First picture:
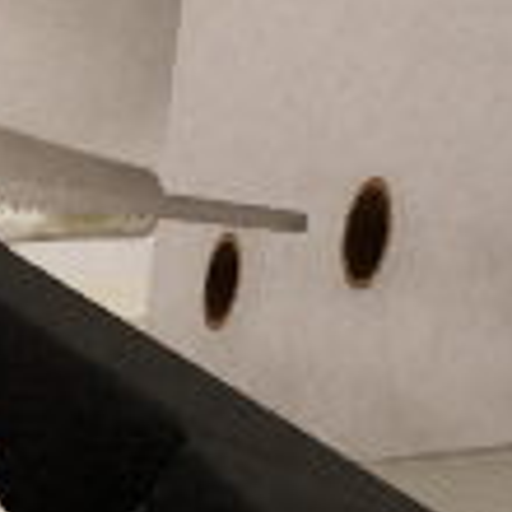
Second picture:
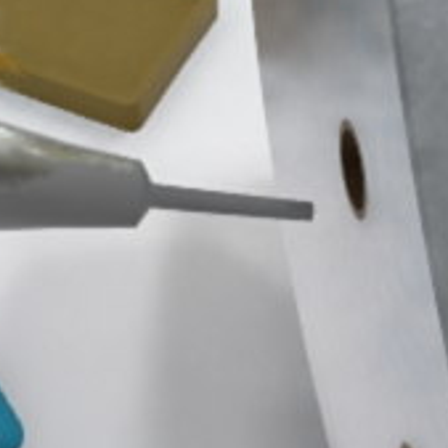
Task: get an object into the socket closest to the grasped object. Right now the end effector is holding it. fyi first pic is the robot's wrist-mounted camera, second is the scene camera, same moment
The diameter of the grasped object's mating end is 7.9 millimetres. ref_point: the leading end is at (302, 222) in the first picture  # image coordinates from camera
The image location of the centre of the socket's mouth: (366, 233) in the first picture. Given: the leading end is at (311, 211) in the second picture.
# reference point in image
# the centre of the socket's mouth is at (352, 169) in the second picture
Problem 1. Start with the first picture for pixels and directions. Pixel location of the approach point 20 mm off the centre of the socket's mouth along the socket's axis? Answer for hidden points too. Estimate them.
(163, 191)

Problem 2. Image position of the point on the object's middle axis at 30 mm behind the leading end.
(26, 190)

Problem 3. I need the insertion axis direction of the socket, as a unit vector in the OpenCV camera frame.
[0.94, 0.23, 0.23]

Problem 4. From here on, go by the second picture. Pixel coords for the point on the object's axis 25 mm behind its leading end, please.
(66, 185)

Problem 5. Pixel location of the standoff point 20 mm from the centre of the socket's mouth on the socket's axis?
(160, 199)

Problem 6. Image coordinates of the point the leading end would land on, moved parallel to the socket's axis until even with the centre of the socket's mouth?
(356, 203)

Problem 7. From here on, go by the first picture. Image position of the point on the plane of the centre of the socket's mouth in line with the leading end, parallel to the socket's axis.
(350, 232)

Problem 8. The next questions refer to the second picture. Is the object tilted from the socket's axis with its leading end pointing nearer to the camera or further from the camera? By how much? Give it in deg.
further, 8°

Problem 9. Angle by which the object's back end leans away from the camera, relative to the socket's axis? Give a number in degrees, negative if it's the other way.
-8

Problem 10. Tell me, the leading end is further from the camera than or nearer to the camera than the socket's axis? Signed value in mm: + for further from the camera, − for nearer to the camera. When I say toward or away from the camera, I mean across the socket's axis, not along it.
0.7

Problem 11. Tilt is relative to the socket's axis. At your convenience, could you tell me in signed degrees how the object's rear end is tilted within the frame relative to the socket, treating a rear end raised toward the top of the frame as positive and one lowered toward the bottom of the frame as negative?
+14°

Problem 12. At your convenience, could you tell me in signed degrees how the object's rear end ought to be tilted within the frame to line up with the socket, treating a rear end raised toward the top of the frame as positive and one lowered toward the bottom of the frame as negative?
-14°

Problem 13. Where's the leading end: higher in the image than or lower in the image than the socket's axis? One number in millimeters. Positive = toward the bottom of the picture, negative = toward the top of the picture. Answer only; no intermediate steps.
3.5

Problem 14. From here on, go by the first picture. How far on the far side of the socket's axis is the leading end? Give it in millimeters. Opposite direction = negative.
3.6

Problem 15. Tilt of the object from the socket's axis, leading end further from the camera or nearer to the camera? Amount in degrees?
further, 15°
